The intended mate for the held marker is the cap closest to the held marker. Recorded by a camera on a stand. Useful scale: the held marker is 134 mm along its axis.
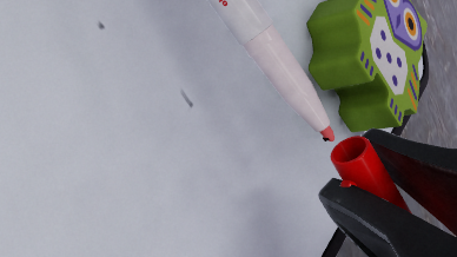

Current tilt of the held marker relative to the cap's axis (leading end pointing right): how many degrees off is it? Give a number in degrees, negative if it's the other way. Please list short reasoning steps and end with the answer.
Leading end at (332, 141)
30 mm back along its center line: (262, 43)
If it were straight, that would be at (274, 45)
The difference has a component of 10.1 px left
At about 4.2 px/mm, that's 10.1 / 4.2 = 2.4 mm
Its rear end leans asin(2.4 / 30) = 5° that way, so its leading end points right
Final answer: 5
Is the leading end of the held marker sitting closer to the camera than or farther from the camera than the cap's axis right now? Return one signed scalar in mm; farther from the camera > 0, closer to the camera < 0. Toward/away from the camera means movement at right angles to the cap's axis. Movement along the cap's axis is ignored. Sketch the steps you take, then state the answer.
Leading end at (332, 141), cap at (349, 149)
Gap along the axis ≈ 3.6 mm
Pushed straight in, it lands at (339, 151)
Its miss has a component of 3.3 px farther from the camera
Scale that way ≈ 2.3 px/mm
Offset = 3.3 / 2.3 = 1.4 mm
Final answer: 1.4
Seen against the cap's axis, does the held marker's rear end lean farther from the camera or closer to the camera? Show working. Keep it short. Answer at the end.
If it were straight, the held marker would be seen about 58° from end-on
It's seen about 73° from end-on
Its rear end leans 73 - 58 = 15° farther from the camera, so its leading end points closer to the camera
Final answer: farther
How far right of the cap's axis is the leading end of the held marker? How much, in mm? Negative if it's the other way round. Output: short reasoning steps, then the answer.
Leading end at (332, 141), cap at (349, 149)
Gap along the axis ≈ 3.6 mm
Pushed straight in, it lands at (339, 151)
Its miss has a component of 9.6 px left
Scale that way ≈ 4.04 px/mm
Offset = 9.6 / 4.04 = 2.4 mm
Final answer: -2.4
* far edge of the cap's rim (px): (344, 141)
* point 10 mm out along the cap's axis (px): (331, 119)
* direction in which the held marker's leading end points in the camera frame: [0.59, 0.81, 0.04]
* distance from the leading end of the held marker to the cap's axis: 2.8 mm
